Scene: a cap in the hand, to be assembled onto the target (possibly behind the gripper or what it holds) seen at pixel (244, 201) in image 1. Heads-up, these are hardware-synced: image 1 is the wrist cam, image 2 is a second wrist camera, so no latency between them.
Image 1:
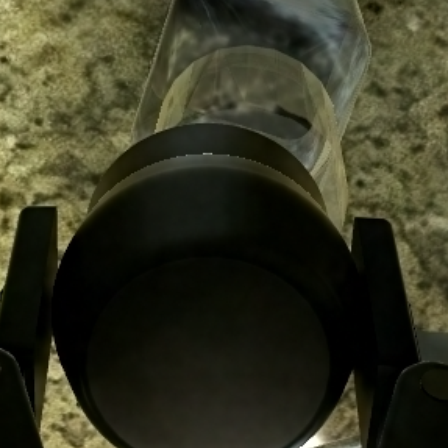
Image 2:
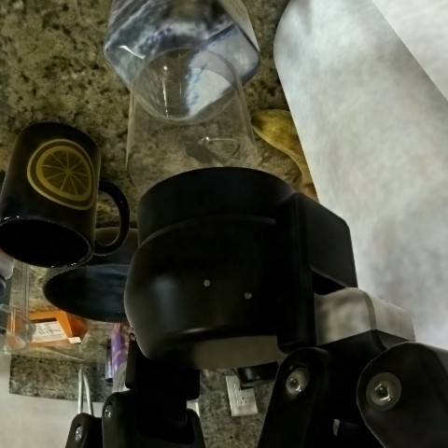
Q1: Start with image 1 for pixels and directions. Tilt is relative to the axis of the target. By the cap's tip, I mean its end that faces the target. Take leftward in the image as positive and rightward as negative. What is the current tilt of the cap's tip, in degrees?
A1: 3°

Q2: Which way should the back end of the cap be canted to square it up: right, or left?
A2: It should be canted left.

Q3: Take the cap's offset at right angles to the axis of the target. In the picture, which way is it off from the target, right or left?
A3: left

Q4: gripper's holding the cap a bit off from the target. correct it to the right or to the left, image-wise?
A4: to the right

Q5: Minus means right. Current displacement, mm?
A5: 7.1 mm

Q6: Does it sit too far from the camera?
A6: No.

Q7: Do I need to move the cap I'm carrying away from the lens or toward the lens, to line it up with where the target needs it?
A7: I need to move it away from the lens.

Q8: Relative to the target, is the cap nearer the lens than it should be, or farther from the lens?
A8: Nearer
